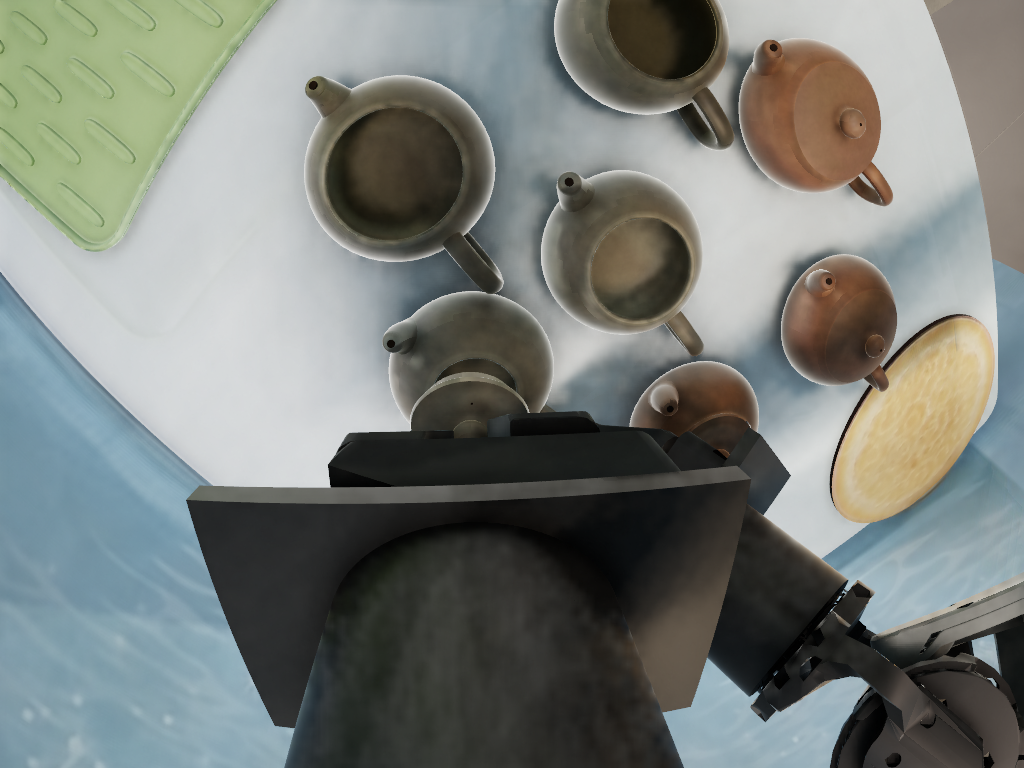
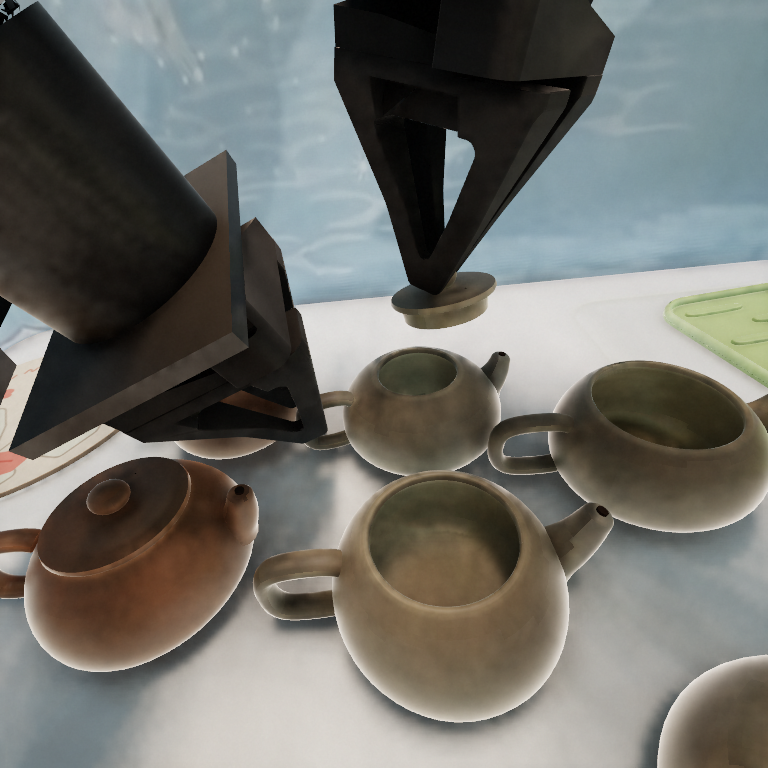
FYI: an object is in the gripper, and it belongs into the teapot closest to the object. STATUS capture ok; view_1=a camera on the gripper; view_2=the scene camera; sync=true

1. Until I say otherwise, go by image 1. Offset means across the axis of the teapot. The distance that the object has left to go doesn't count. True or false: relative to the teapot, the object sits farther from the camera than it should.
False
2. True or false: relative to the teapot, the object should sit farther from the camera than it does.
True
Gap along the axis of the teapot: 34 mm
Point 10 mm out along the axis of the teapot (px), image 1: x=475, y=409
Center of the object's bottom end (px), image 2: x=445, y=312
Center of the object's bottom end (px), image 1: x=469, y=408
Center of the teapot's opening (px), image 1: x=474, y=398
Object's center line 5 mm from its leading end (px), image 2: x=444, y=301
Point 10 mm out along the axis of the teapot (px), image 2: x=415, y=353
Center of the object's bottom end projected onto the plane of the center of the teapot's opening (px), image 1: x=466, y=367
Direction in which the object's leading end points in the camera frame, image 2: [0.23, 0.85, 0.46]
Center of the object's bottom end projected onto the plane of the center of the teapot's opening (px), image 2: x=447, y=376
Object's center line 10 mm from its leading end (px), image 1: x=470, y=426
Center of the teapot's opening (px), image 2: x=416, y=370
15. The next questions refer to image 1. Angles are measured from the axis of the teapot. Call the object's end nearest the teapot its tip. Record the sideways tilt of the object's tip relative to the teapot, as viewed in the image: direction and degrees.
Right, 2°
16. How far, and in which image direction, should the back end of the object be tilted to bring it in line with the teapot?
2° to the right
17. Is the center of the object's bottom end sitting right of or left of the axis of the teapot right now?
Left
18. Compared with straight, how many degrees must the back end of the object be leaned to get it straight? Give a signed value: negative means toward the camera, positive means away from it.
-10°
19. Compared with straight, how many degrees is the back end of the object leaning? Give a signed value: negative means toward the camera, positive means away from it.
+10°
